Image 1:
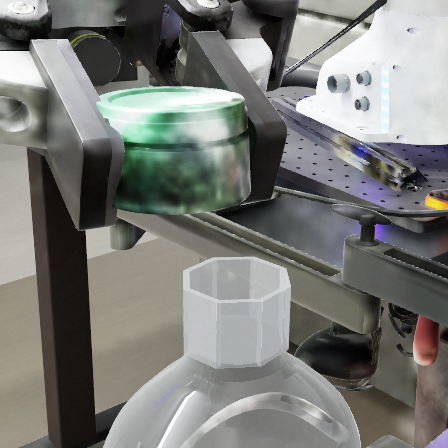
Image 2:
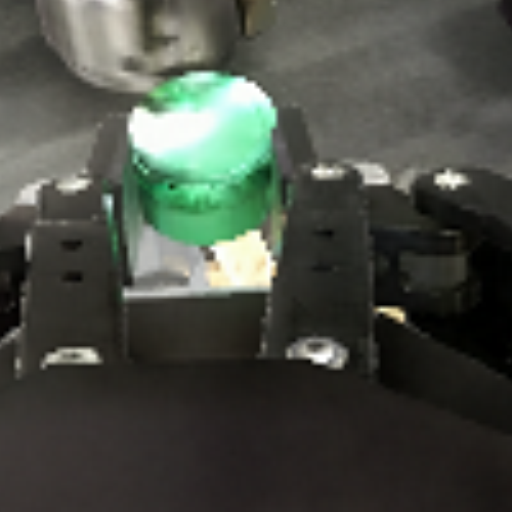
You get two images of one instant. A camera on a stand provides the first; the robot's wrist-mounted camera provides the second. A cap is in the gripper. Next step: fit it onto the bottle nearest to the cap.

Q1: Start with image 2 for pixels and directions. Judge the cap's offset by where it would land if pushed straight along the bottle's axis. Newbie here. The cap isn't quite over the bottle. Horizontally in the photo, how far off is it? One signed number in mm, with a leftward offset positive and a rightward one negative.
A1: -14 mm
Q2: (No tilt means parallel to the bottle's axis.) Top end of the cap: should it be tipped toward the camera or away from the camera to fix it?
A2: away
